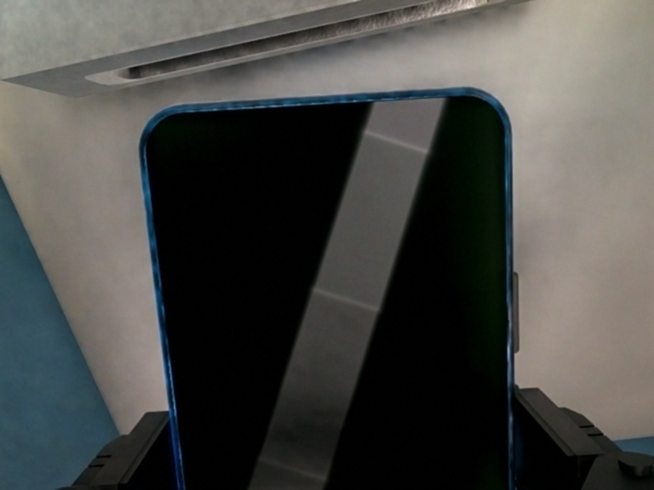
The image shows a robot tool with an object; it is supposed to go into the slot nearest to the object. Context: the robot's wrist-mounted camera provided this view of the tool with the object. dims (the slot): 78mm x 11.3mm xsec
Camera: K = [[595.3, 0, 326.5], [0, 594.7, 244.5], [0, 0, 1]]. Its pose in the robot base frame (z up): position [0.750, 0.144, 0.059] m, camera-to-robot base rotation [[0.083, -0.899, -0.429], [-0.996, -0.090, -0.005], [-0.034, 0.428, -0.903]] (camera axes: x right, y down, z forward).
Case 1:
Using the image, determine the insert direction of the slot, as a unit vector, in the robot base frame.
[0.91, 0.27, -0.32]
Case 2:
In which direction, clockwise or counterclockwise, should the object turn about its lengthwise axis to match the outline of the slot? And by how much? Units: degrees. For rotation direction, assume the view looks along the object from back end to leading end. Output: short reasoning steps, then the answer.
Across its leading end, its midline runs from [159, 105] to [482, 84]
Matched to the slot, that would run from [164, 106] to [485, 82]
So it's rolled about 5° clockwise
=> 5 degrees counterclockwise
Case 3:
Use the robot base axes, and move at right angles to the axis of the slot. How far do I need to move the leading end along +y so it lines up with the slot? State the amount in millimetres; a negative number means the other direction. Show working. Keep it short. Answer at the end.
Move right ≈ -2.1 mm, along [0.26, -0.96, -0.09]
Move to the far side ≈ 0.2 mm, along [-0.33, 0.00, -0.94]
y: -2.1 × -0.96 + 0.2 × 0.0 = 2.0 mm
=> 2.0
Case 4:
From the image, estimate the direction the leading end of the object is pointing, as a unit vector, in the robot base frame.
[0.95, 0.15, -0.27]
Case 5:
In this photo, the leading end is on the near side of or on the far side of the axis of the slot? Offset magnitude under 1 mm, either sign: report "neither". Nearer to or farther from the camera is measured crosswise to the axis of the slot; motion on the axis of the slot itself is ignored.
neither
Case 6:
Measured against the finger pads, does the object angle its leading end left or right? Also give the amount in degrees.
0 degrees
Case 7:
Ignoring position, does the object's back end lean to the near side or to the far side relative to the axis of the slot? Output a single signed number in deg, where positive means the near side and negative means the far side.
-4
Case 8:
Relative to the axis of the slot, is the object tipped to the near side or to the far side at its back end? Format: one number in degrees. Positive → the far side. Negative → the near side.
4
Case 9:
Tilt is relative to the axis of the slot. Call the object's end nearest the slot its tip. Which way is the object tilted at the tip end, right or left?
Right
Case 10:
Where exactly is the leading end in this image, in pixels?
[320, 95]
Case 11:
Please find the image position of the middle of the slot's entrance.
[299, 37]
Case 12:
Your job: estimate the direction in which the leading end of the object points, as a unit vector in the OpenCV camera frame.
[-0.06, -0.98, -0.16]
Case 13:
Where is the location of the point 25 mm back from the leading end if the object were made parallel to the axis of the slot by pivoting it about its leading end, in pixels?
[342, 215]
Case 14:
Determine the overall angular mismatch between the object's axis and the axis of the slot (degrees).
8
